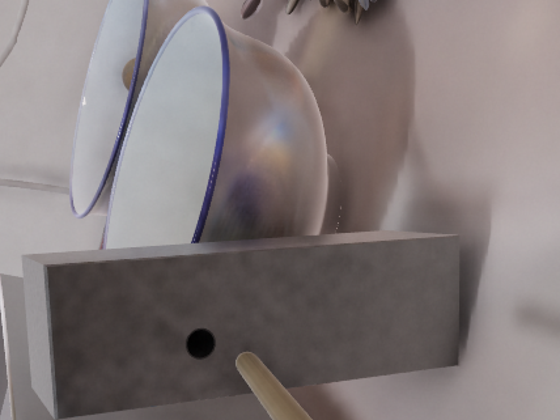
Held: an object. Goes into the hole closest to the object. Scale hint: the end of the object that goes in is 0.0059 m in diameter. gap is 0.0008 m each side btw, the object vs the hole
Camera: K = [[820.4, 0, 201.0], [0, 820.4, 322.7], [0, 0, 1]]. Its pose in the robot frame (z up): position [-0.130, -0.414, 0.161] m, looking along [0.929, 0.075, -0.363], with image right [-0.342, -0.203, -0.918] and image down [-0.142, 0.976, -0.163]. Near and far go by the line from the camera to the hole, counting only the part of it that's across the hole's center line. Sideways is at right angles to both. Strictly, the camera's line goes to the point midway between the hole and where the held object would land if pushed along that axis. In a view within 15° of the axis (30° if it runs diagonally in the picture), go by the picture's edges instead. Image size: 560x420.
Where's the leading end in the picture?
[245, 361]
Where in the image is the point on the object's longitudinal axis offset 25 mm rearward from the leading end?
[273, 395]
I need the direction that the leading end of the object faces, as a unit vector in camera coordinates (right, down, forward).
[-0.19, -0.26, 0.95]
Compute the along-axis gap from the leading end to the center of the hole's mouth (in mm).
16.8 mm
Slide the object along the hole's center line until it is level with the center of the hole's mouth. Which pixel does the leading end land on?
[220, 349]
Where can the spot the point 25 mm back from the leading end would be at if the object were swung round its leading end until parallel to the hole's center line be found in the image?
[290, 382]
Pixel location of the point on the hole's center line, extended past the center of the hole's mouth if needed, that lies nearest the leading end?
[224, 355]
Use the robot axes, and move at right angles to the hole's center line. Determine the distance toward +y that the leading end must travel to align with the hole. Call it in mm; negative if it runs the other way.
-0.5
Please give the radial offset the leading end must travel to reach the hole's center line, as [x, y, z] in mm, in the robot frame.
[0.0, -0.5, 5.8]
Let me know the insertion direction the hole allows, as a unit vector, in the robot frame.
[1.00, 0.00, 0.00]
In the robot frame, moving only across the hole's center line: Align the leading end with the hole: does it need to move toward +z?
yes
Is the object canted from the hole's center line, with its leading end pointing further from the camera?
yes
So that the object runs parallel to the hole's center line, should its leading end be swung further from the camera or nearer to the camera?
nearer
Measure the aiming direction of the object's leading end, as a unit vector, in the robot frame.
[0.98, -0.14, -0.13]
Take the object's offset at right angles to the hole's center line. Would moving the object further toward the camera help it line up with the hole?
Yes
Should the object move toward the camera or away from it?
toward
